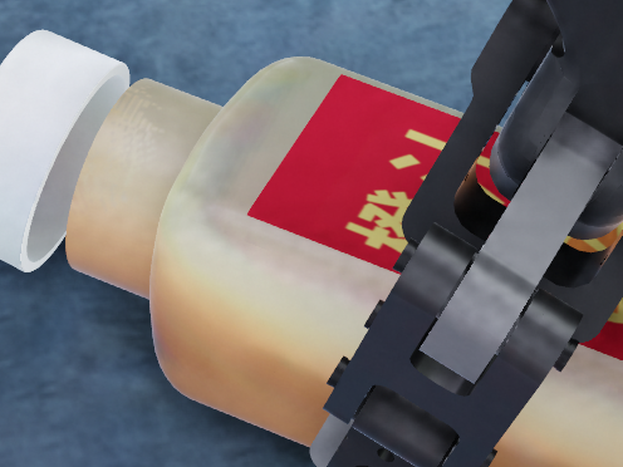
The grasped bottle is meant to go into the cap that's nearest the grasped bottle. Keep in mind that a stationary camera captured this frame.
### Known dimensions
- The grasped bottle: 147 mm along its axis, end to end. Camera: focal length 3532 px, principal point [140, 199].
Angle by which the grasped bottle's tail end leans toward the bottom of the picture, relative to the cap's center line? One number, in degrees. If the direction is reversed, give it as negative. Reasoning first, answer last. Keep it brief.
Leading end at [113, 174]
50 mm back along its center line: [380, 278]
If it were straight, that would be at [376, 300]
The difference has a component of 21.6 px toward the top of the picture
At about 5.98 px/mm, that's 21.6 / 5.98 = 3.6 mm
Its tail end leans asin(3.6 / 50) = 4° that way, so its leading end points toward the bottom of the picture
Answer: -4
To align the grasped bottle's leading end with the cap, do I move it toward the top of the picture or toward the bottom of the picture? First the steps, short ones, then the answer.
Leading end at [113, 174], cap at [76, 168]
Gap along the axis ≈ 6.0 mm
Pushed straight in, it lands at [82, 159]
Its miss has a component of 10.2 px toward the top of the picture
Scale that way ≈ 5.85 px/mm
Offset = 10.2 / 5.85 = 1.7 mm
Answer: Down
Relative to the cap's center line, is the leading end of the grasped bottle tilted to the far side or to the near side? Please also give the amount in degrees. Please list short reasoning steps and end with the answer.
If it were straight, the grasped bottle would be seen about 78° from end-on
It's seen about 73° from end-on
Its tail end leans 78 - 73 = 5° to the near side, so its leading end points to the far side
Answer: Far side, 5 deg
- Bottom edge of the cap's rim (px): [31, 262]
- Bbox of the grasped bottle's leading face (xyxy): [65, 78, 159, 270]
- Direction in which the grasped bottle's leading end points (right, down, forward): [-0.89, -0.35, 0.29]
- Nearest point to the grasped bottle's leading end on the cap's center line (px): [107, 183]
